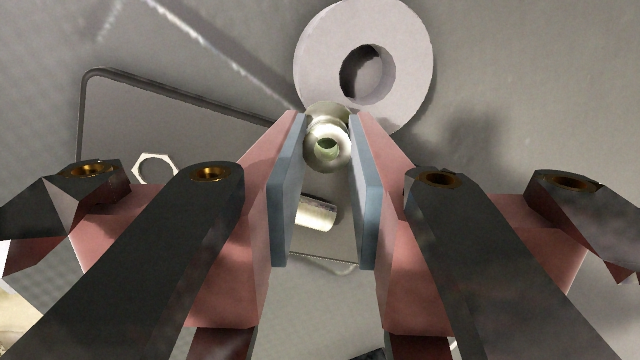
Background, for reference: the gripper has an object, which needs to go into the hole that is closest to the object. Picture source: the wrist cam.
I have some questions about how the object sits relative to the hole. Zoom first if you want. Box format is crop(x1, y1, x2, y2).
crop(230, 0, 470, 240)
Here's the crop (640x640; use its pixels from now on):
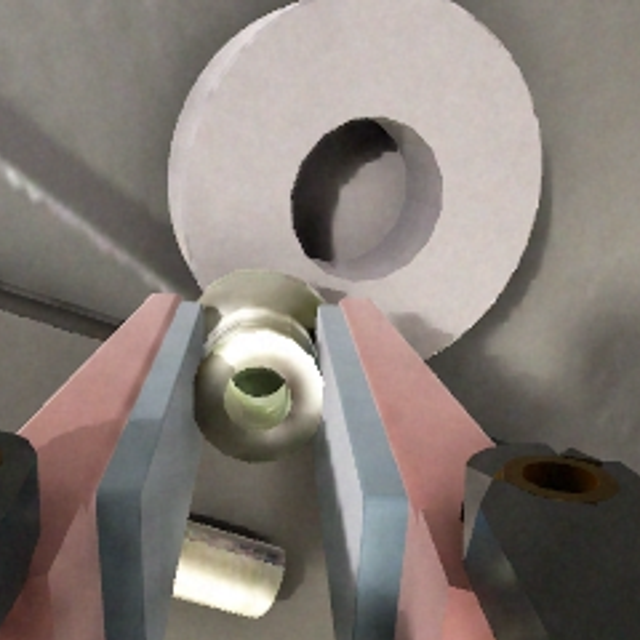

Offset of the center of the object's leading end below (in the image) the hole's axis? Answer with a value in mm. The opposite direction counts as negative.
18.8

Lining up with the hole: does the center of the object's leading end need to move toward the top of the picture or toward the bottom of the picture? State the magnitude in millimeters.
up, 18.8 mm

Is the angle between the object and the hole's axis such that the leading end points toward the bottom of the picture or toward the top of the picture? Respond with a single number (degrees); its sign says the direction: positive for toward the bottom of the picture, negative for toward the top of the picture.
5

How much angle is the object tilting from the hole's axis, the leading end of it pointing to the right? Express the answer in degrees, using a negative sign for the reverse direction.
11

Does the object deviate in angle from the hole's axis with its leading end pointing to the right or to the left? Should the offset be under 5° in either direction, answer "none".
right

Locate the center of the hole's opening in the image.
(367, 202)

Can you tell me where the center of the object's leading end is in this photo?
(259, 349)

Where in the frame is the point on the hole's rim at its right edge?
(443, 200)

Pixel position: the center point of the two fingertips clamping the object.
(258, 376)

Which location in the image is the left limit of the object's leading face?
(179, 350)

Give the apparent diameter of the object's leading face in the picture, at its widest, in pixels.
161 px

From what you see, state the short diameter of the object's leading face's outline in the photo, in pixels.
155 px

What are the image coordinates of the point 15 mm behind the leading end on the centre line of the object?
(259, 373)

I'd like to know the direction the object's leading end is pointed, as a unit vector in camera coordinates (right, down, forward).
[0.03, -0.36, 0.93]

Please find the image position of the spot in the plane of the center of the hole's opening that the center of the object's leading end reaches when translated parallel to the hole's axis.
(243, 324)

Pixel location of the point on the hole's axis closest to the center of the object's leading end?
(397, 215)
